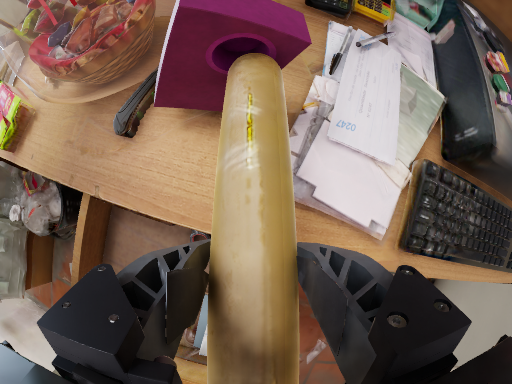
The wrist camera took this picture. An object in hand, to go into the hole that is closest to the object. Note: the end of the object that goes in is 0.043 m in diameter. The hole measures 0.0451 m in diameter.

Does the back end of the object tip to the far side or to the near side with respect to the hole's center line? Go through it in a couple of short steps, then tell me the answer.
If it were straight, the object would be seen about 56° from end-on
It's seen about 37° from end-on
Its back end leans 56 - 37 = 19° to the near side, so its leading end points to the far side
Final answer: near side

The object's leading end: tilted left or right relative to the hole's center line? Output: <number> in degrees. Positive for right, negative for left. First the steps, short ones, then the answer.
Leading end at (255, 73)
50 mm back along its center line: (254, 118)
If it were straight, that would be at (260, 130)
The difference has a component of 5.3 px left
At about 1.44 px/mm, that's 5.3 / 1.44 = 3.7 mm
Its back end leans asin(3.7 / 50) = 4° that way, so its leading end points right
Final answer: 4

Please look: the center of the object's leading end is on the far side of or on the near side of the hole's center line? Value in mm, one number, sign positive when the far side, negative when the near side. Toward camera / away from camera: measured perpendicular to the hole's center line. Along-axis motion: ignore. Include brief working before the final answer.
Leading end at (255, 73), hole at (241, 56)
Gap along the axis ≈ 9.0 mm
Pushed straight in, it lands at (254, 64)
Its miss has a component of 9.4 px to the far side
Scale that way ≈ 0.73 px/mm
Offset = 9.4 / 0.73 = 12.9 mm
Final answer: 12.9

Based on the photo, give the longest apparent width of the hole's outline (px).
59

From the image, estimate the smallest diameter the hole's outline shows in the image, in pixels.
35

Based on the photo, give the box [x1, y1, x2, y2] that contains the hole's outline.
[211, 37, 270, 72]

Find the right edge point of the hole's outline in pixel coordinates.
(270, 54)

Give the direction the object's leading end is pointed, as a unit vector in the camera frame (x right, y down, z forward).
[0.00, -0.92, 0.40]
